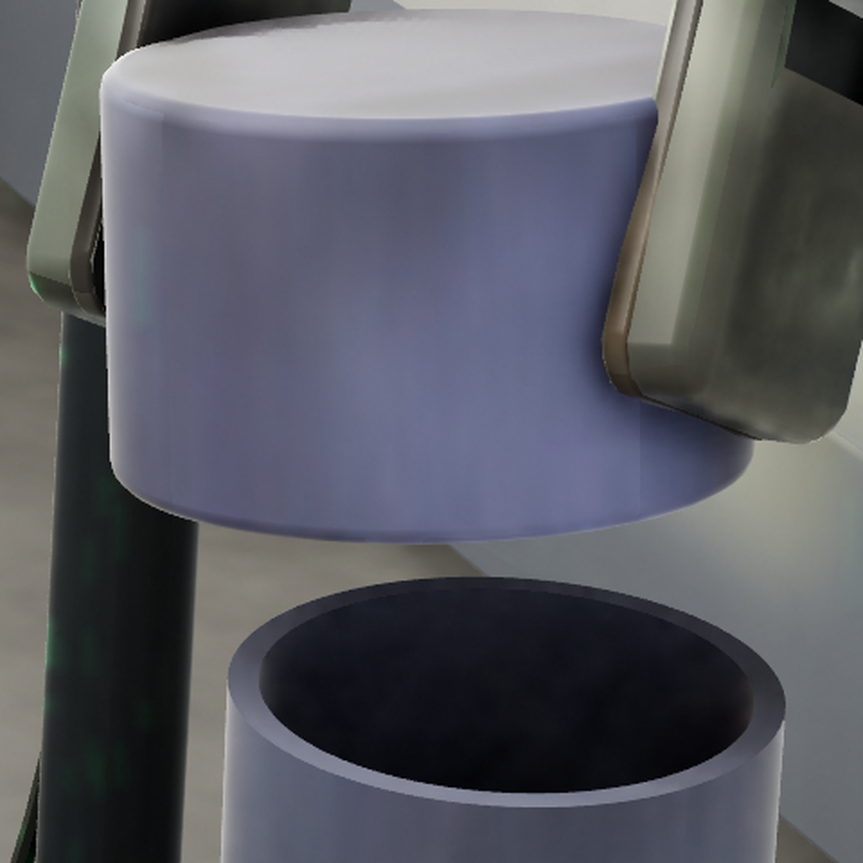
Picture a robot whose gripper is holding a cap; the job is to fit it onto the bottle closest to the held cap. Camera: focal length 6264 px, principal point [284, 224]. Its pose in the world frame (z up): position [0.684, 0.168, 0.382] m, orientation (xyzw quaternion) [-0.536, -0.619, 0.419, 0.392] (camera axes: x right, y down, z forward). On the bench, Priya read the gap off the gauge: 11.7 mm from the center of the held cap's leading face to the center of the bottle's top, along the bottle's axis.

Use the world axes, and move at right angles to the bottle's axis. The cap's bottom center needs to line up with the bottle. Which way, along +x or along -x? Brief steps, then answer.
Move right ≈ 5.6 mm, along [-0.07, 1.00, 0.00]
Move farther from the camera ≈ -8.6 mm, along [-1.00, -0.07, 0.00]
x: 5.6 × -0.07 + -8.6 × -1.0 = 8.2 mm
Final answer: +x

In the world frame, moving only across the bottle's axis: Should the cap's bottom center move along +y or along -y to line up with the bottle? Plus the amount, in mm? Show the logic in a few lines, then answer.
Move right ≈ 5.6 mm, along [-0.07, 1.00, 0.00]
Move farther from the camera ≈ -8.6 mm, along [-1.00, -0.07, 0.00]
y: 5.6 × 1.0 + -8.6 × -0.07 = 6.2 mm
Final answer: +y, 6.2 mm

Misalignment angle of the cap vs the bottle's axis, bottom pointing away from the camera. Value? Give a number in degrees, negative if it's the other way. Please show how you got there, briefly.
Bottom at [432, 467]
20 mm back along its center line: [427, 170]
If it were straight, that would be at [446, 182]
The difference has a component of 14.4 px farther from the camera
At about 5.12 px/mm, that's 14.4 / 5.12 = 2.8 mm
Its back end leans asin(2.8 / 20) = 8° that way, so its bottom points closer to the camera
Final answer: -8

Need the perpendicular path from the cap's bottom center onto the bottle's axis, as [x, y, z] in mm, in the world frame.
[8.2, 6.2, 0.0]

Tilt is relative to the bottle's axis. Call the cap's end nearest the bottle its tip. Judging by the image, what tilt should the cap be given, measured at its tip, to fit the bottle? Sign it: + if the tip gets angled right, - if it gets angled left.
-4°

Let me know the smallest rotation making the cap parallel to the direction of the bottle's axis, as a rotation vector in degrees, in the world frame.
[-4, 8, 0]

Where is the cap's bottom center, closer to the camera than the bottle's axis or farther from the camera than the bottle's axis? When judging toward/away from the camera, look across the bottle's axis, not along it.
Farther

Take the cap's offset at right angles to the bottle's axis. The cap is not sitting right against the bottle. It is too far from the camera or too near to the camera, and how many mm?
Too far from the camera, by 8.6 mm.

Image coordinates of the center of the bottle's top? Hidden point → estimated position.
[506, 687]

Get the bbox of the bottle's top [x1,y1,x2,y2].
[226, 576, 785, 807]

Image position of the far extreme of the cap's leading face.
[440, 393]

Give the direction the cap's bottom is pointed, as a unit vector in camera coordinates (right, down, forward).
[0.02, 0.98, 0.20]

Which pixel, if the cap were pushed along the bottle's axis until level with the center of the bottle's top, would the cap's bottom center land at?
[424, 629]
